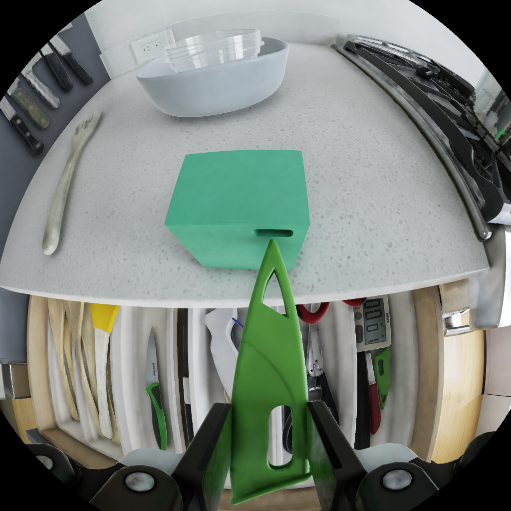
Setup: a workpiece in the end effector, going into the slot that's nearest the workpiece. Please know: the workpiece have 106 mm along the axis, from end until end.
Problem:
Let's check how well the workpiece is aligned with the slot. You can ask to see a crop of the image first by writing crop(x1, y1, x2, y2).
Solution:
crop(180, 200, 380, 400)
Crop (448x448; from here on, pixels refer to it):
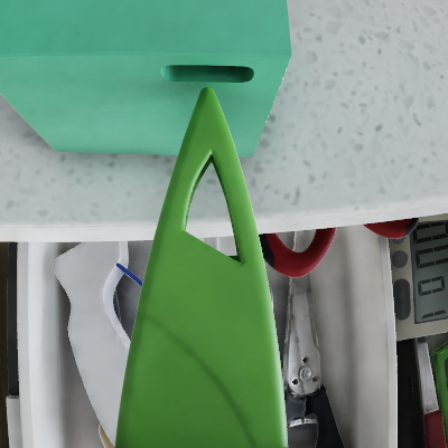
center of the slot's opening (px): (207, 73)
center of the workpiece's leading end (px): (207, 92)
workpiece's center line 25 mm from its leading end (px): (204, 232)
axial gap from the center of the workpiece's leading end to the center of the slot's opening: 1.3 mm
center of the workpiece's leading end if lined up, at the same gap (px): (207, 80)
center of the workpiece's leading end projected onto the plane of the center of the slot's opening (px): (207, 86)
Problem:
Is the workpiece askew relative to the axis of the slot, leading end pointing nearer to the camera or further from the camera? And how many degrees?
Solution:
6° further
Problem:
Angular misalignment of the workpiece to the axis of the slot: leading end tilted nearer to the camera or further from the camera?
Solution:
further
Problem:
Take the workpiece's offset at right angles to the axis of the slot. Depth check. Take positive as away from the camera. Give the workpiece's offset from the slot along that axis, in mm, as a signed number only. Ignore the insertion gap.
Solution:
+5.0
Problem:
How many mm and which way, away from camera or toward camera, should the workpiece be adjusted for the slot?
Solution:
5.0 mm toward the camera.
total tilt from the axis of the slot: 6°
